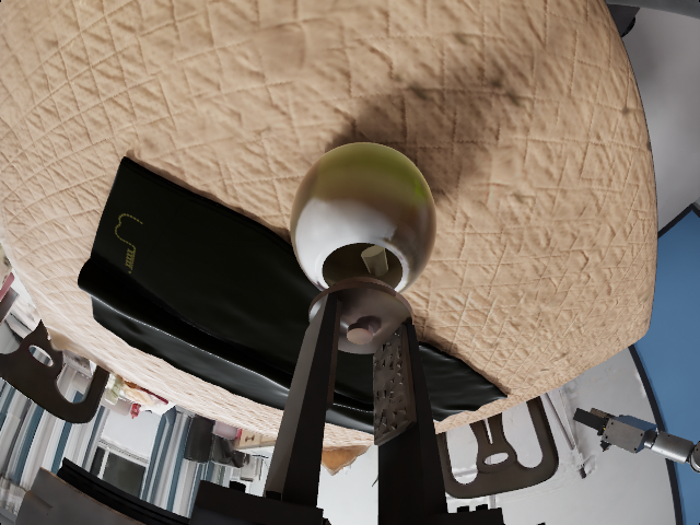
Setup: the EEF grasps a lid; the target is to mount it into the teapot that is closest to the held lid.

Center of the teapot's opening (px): (362, 274)
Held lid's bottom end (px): (361, 305)
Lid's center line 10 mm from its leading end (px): (360, 322)
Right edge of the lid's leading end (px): (400, 307)
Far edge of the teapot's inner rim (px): (361, 299)
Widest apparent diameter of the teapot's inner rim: 81 px
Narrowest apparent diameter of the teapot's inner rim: 57 px
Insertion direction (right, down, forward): [0.05, -0.69, 0.72]
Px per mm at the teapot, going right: 2.1
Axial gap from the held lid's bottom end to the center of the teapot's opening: 18 mm
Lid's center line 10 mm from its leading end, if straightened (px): (361, 324)
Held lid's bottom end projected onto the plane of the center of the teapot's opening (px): (362, 277)
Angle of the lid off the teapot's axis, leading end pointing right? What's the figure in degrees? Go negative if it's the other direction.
1
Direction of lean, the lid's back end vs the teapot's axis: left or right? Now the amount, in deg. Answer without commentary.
1° left
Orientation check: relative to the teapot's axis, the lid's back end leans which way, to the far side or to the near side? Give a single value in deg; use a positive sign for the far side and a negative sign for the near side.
-5
